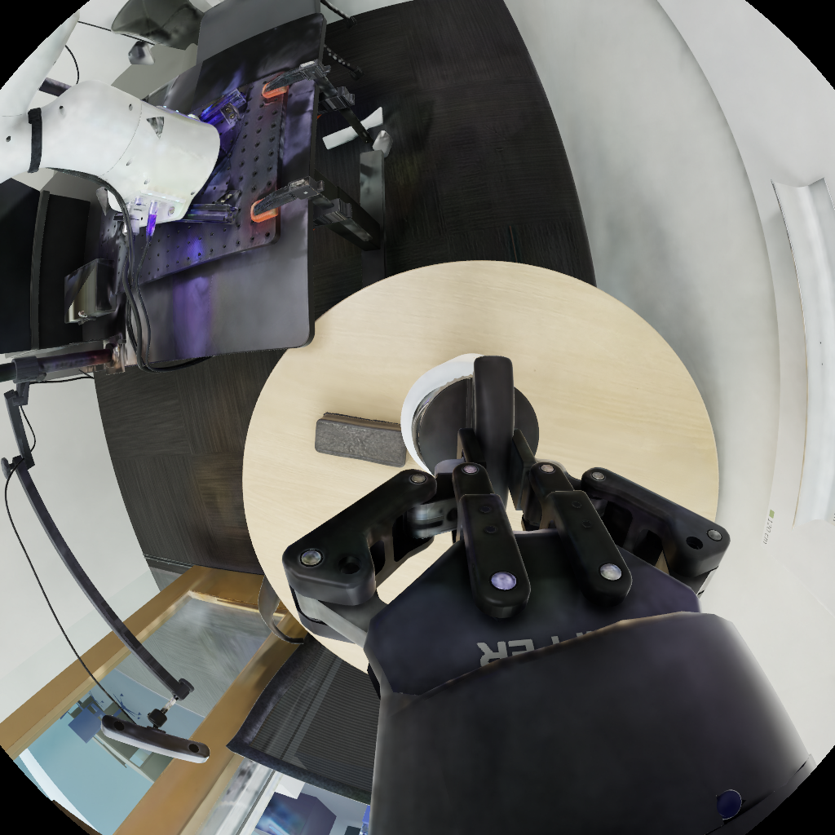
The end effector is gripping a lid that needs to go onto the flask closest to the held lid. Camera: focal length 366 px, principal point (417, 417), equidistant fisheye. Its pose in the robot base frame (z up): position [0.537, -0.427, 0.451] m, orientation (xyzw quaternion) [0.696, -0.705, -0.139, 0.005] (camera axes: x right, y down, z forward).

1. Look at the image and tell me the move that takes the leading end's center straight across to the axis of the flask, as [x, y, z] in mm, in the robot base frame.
[-6.0, 11.9, 0.0]
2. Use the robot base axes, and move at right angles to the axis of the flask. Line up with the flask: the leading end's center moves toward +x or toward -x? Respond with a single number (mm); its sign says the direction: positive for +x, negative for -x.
-6
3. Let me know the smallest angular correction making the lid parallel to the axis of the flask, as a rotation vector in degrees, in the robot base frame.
[-9, -1, 0]
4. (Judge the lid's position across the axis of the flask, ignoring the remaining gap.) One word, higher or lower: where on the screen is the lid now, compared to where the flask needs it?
higher
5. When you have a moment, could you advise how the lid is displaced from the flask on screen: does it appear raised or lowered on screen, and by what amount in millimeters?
Raised, 6 mm
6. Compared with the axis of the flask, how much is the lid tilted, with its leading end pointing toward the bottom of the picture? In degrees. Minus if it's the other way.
+1
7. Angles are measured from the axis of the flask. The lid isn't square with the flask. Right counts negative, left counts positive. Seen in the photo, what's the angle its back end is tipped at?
-9°
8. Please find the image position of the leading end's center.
(476, 430)
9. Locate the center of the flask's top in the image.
(457, 437)
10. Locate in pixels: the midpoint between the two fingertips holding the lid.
(488, 446)
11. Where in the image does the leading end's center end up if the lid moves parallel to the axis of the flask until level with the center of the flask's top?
(476, 428)
